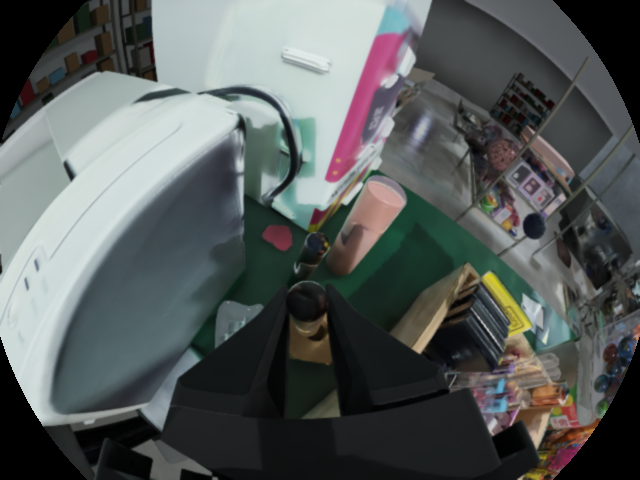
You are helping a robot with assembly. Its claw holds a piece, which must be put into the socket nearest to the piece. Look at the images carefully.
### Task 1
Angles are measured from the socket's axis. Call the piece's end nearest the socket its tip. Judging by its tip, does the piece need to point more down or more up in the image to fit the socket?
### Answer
down
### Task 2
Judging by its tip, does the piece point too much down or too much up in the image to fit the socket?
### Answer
up
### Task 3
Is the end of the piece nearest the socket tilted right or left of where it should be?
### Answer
right
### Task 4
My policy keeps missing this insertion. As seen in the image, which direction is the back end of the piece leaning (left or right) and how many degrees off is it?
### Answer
Left, 9 degrees
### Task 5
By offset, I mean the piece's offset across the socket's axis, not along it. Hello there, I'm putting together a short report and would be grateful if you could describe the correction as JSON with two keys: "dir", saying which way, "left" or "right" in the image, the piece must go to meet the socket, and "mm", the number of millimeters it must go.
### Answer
{"dir": "right", "mm": 11.8}
